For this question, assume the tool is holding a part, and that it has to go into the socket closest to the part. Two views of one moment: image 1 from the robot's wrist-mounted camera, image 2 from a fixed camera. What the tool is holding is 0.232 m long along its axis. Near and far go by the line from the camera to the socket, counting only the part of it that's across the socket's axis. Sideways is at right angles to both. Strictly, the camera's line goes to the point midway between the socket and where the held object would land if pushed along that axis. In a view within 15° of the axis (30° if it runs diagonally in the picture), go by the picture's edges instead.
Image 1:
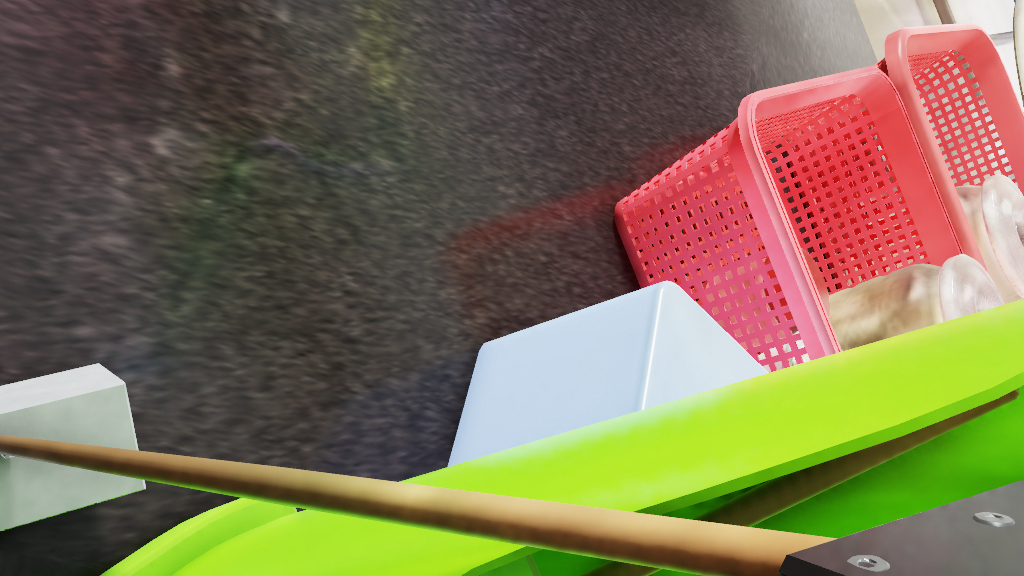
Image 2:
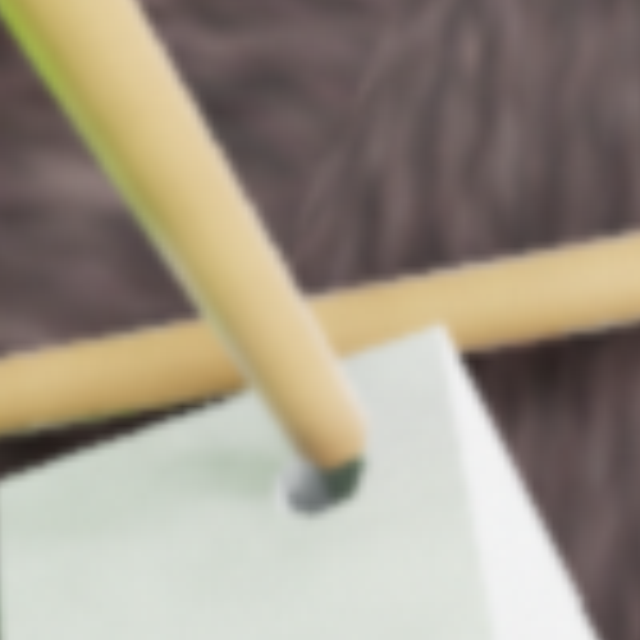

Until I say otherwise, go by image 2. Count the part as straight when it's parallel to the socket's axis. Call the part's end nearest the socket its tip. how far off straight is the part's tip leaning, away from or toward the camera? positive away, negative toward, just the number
+19°
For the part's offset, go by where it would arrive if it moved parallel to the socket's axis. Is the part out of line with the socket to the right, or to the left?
right
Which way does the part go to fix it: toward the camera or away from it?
Toward the camera, 0.9 mm.
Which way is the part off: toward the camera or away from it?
Away from the camera, 0.9 mm.
